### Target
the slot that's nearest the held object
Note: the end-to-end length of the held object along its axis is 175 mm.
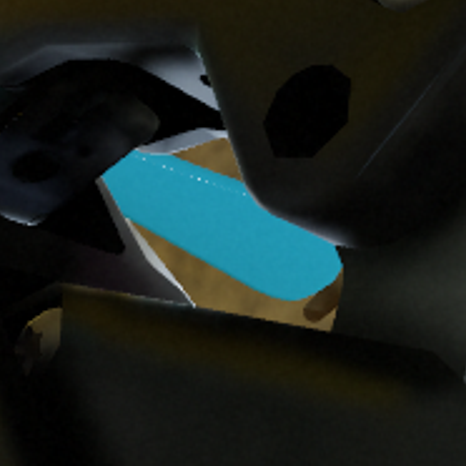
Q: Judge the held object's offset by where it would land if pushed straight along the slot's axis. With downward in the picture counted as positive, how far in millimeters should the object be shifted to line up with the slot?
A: +3.0 mm
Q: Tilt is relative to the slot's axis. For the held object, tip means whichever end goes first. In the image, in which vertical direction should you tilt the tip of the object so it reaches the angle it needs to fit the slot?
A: Up
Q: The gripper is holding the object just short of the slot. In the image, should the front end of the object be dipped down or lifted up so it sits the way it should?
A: up
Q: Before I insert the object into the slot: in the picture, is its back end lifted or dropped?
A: Lifted
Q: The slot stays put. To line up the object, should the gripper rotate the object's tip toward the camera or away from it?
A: Rotate the tip 16° away from the camera.
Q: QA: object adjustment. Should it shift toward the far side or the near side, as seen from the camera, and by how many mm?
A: Far side, 5.5 mm
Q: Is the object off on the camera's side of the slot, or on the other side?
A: the camera's side
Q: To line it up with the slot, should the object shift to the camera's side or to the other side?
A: the other side
